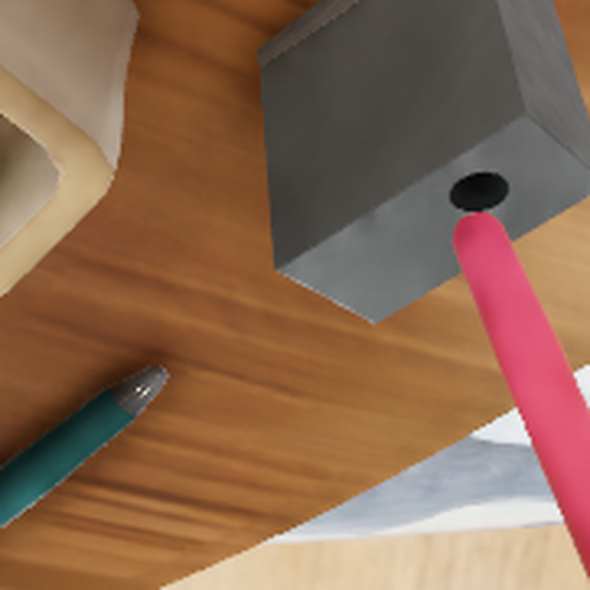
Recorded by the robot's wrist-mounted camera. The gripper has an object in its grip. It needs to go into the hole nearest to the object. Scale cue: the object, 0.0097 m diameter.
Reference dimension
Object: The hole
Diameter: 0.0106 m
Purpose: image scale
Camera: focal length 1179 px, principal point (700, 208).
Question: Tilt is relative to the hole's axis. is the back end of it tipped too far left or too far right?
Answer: right

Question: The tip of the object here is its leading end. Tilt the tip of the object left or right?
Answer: Right

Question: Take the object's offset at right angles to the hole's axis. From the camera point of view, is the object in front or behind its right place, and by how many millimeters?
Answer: In front, 2 mm

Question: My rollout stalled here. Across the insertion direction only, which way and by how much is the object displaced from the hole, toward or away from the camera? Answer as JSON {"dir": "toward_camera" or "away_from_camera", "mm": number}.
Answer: {"dir": "toward_camera", "mm": 2}

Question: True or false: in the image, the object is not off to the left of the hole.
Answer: False

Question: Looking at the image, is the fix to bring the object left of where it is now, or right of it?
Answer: The fix is to bring it right.

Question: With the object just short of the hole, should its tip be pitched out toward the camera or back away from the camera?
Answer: Out toward the camera

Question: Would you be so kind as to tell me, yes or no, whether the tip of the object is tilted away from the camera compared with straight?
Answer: Yes

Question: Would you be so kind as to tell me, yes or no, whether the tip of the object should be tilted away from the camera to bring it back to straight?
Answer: No
